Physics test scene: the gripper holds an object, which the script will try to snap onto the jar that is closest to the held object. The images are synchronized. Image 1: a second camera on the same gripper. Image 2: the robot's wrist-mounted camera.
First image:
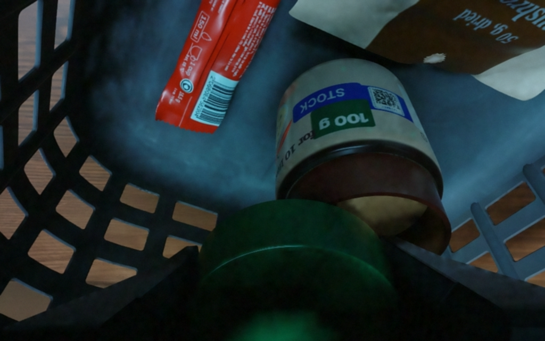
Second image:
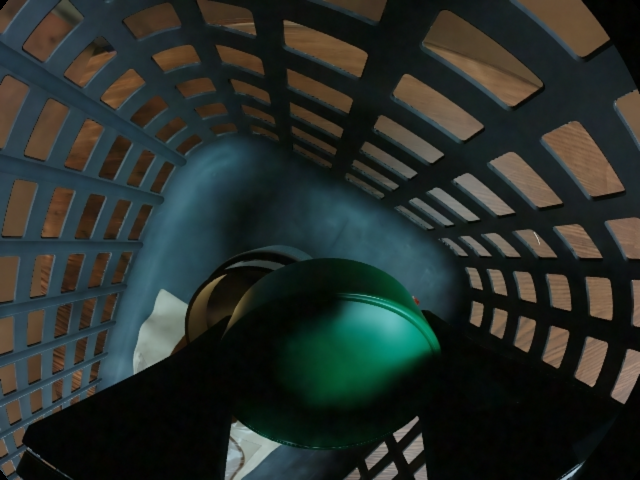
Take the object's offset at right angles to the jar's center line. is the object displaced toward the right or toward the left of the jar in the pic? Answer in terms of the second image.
toward the right
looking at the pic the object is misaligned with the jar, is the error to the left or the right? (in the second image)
to the right
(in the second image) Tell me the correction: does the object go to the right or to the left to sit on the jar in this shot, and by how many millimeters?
To the left, 26.4 millimeters
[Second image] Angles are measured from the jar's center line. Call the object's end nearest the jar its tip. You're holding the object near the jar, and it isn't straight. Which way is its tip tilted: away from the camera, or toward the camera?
toward
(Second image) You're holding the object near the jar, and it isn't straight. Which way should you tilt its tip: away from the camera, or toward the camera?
away
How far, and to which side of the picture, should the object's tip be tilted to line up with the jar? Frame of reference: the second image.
3° to the right
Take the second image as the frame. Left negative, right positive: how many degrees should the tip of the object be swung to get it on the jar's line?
3°
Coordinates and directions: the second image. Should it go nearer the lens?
No
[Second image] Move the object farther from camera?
Yes
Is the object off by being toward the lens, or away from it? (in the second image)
Toward the lens, 8.6 mm.
